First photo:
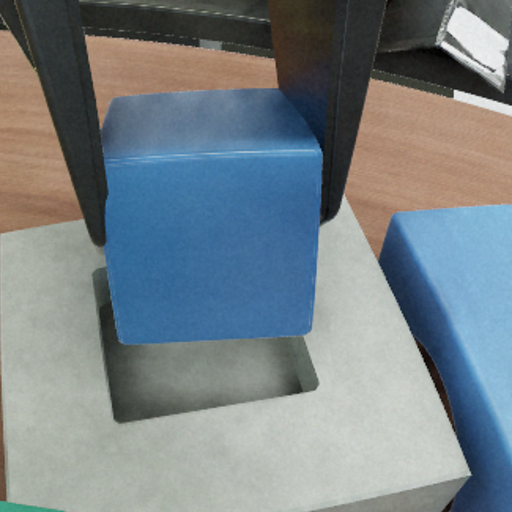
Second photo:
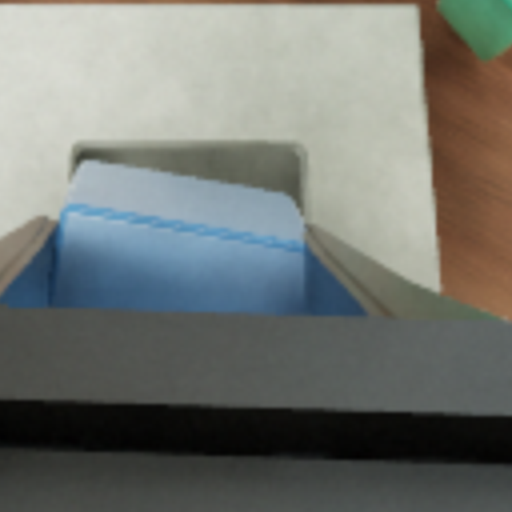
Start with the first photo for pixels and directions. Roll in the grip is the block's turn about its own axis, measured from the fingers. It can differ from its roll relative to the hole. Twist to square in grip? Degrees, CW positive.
-8°

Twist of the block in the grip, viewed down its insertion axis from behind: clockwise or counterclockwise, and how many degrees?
Clockwise 8°

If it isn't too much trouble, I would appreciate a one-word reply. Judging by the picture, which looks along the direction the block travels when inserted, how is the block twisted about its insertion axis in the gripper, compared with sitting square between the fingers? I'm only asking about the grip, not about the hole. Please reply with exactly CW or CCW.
CW

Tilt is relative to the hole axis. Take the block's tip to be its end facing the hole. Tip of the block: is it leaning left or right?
Right.

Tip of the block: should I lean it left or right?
Left.

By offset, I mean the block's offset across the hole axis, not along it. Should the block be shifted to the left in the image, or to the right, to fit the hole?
It should be shifted to the left.

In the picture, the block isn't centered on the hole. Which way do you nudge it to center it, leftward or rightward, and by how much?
Leftward, 2.1 mm

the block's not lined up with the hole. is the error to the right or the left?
to the right

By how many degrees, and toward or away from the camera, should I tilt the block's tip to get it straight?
15 degrees, away from the camera.

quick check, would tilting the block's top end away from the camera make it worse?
yes

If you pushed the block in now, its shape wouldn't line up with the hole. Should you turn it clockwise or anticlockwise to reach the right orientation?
Turn it anticlockwise.

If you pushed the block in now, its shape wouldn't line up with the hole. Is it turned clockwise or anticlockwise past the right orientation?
It's turned clockwise past it.

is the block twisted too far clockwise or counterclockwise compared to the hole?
clockwise

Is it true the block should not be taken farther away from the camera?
Yes

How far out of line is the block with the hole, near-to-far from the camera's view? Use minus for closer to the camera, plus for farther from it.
+3.0 mm

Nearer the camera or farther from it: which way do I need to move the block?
Nearer the camera.
